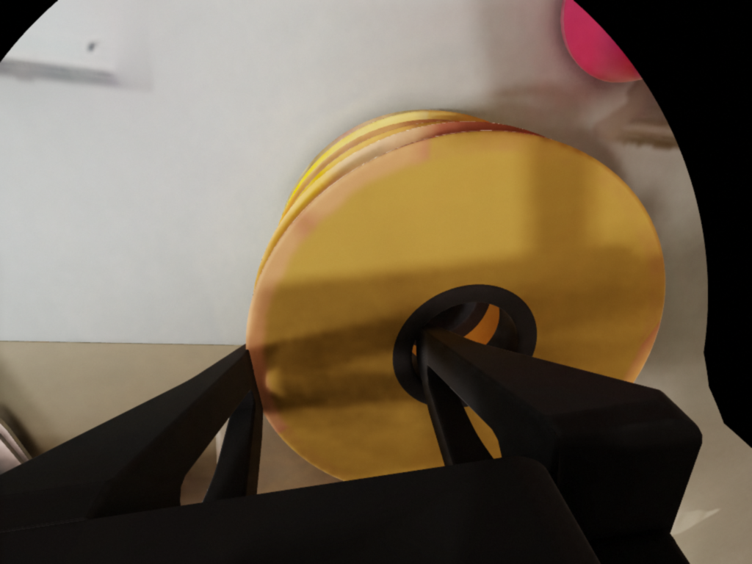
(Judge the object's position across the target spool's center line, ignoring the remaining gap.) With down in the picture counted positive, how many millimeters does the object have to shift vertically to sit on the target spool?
1.1 mm
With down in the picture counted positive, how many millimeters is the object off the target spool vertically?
-1.1 mm
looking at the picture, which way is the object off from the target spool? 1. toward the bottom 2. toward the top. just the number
2
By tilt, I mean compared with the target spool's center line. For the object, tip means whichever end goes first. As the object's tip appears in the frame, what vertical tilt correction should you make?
Tip tilted down
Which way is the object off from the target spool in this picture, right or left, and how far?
Left, 1.9 mm
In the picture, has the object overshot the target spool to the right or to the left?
It has overshot to the left.
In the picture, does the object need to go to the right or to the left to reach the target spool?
It needs to go to the right.
